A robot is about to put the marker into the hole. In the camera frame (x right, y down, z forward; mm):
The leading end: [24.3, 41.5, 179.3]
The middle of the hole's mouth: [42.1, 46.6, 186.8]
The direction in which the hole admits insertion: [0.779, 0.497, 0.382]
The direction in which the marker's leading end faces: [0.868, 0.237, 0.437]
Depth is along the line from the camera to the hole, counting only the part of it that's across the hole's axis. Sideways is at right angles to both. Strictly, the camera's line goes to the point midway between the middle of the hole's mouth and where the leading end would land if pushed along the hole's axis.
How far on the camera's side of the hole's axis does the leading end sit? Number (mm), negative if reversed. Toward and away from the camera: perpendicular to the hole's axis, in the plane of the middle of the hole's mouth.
-0.5
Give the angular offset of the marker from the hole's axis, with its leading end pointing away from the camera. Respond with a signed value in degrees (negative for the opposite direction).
2
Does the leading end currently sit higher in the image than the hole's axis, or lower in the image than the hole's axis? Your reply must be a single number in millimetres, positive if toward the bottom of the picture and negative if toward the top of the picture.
5.2
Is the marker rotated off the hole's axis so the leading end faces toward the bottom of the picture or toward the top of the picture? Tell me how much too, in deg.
16° up
